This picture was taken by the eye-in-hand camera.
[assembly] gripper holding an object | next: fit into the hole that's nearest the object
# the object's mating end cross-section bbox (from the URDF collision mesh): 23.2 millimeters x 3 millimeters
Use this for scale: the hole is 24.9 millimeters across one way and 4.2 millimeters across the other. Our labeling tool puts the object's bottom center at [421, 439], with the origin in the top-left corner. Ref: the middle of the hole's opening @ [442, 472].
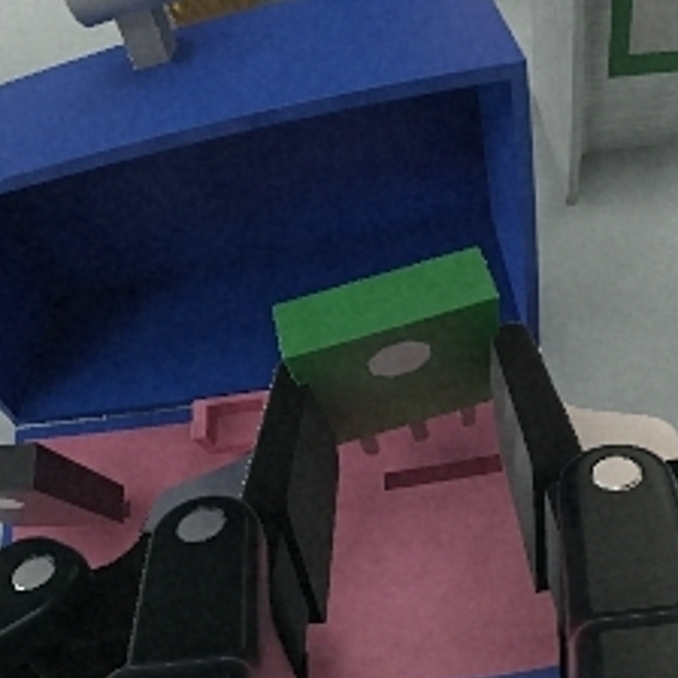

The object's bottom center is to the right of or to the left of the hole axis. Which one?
left
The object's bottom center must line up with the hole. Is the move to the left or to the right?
right
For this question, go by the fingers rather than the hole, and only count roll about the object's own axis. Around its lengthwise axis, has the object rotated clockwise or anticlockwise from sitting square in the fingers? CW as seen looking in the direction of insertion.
anticlockwise
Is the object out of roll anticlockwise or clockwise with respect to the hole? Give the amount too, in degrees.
anticlockwise, 8 degrees
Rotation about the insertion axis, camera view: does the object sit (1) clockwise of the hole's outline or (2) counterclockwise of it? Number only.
2
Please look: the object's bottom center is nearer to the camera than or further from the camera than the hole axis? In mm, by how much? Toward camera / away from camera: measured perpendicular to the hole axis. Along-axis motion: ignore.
further, 5.9 mm
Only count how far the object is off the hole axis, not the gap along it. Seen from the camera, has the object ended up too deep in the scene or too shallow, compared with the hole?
Too deep
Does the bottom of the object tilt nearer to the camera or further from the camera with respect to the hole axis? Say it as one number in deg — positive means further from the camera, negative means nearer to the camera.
2
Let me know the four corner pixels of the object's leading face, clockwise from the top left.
[369, 450], [471, 420], [474, 428], [371, 458]
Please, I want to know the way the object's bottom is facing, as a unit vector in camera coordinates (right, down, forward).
[0.15, 0.56, 0.81]
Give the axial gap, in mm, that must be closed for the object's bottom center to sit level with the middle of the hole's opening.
6.8 mm
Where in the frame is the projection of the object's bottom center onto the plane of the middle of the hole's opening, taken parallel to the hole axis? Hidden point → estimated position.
[425, 451]
